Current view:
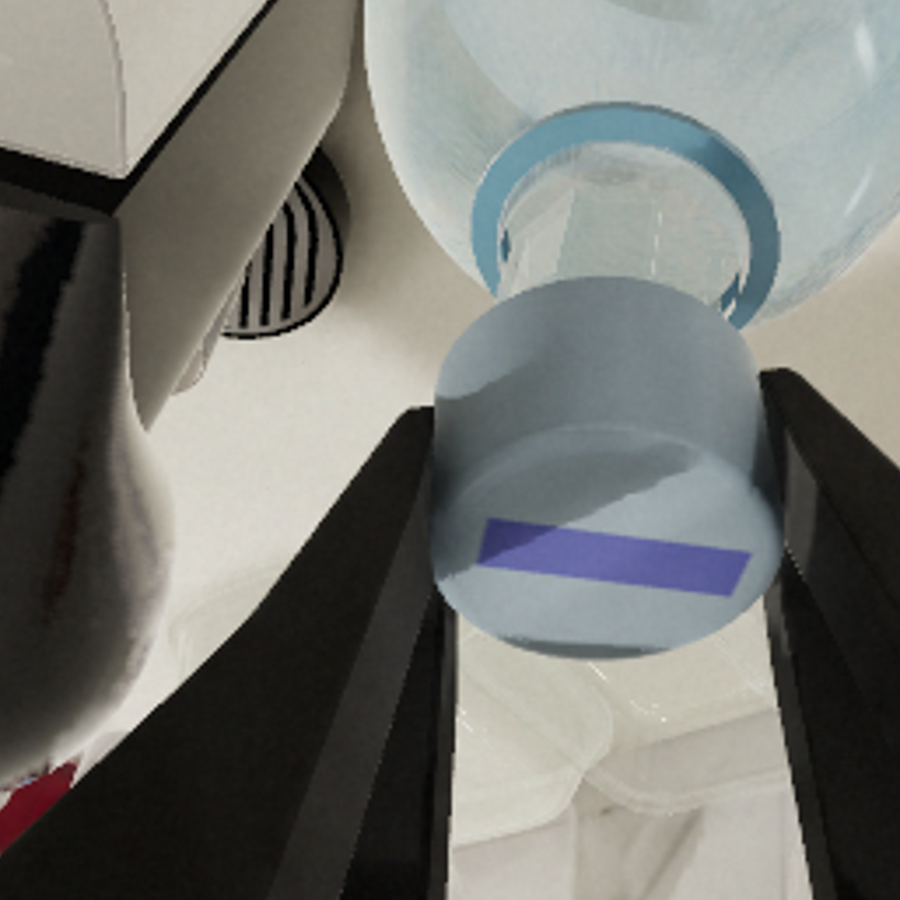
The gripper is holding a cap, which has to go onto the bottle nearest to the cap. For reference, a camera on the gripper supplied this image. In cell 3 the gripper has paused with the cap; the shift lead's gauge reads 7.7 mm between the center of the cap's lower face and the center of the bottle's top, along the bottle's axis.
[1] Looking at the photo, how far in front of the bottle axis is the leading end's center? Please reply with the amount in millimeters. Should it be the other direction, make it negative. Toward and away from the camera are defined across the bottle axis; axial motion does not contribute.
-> 2
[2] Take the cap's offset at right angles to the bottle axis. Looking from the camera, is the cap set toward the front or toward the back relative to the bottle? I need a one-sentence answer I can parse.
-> It is set toward the front.
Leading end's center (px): (598, 407)
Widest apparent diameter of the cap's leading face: 327 px
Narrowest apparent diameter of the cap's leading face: 239 px
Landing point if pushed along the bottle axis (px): (608, 350)
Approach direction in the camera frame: [0.13, -0.67, 0.73]
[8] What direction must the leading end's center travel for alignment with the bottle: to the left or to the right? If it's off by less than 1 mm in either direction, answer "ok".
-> ok
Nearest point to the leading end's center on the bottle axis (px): (591, 423)
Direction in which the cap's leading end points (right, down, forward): [-0.04, -0.66, 0.75]
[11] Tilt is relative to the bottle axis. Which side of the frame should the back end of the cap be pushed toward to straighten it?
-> Left
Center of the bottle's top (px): (601, 366)
